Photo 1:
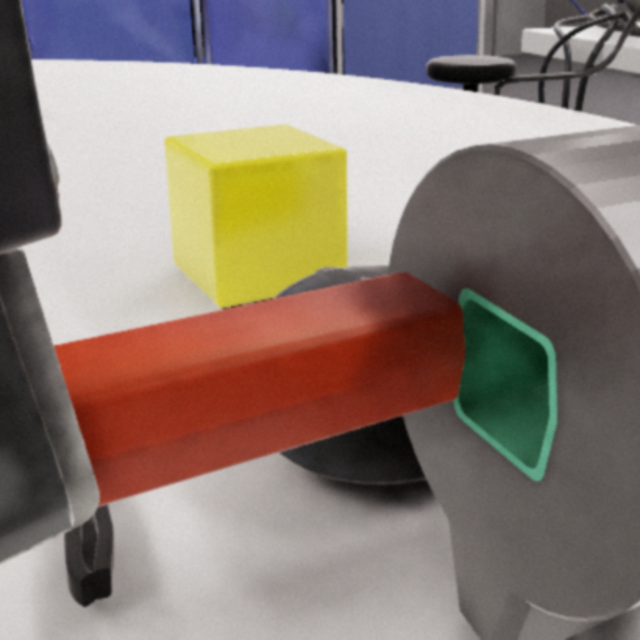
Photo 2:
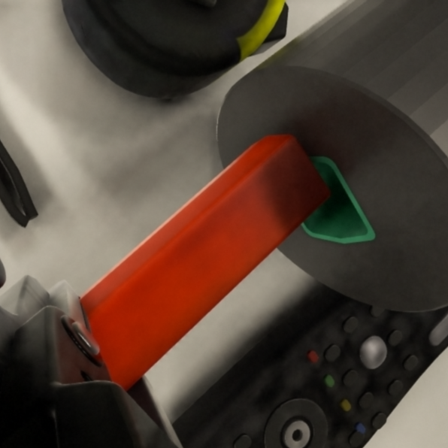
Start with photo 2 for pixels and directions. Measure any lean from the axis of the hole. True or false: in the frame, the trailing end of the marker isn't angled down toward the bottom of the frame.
False
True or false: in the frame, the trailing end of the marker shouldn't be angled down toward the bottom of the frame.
True
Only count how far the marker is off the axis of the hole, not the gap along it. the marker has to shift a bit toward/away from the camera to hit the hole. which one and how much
away, 8.3 mm
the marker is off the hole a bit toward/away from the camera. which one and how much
toward, 8.3 mm
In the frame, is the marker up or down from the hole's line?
It's up from the line in the frame.
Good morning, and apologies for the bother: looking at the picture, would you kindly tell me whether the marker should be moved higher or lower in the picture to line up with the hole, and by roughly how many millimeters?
Lower, by 10.5 mm
